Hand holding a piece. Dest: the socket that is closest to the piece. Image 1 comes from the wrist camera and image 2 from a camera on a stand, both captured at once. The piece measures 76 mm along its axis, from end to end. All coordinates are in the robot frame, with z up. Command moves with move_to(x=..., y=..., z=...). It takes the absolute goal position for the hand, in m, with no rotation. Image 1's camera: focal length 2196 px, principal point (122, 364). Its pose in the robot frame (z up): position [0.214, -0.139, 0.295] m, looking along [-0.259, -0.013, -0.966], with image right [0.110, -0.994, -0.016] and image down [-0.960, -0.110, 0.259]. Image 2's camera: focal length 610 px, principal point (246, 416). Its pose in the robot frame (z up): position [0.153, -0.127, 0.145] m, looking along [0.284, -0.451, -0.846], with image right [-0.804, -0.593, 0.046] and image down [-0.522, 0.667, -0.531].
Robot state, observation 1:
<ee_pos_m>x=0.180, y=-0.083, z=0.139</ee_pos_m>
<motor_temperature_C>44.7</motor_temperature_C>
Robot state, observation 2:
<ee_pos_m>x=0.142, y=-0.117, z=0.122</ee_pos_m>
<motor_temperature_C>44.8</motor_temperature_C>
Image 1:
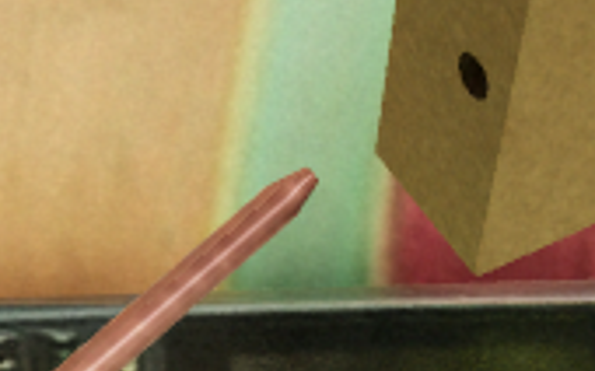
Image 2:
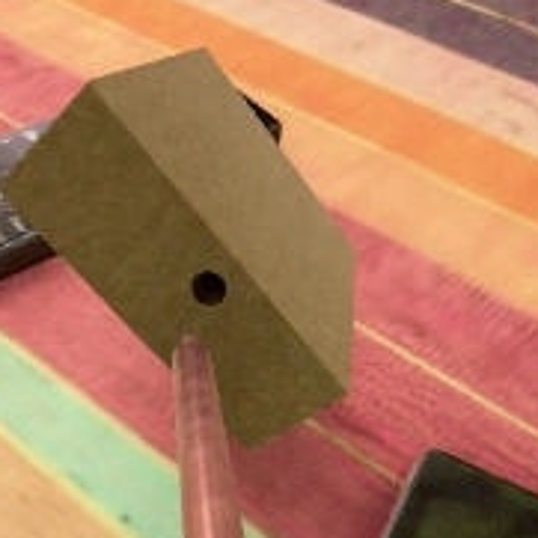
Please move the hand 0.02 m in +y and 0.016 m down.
move_to(x=0.142, y=-0.097, z=0.106)

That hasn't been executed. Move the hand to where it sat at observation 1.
move_to(x=0.180, y=-0.083, z=0.139)

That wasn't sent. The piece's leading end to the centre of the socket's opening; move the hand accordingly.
move_to(x=0.152, y=-0.132, z=0.111)
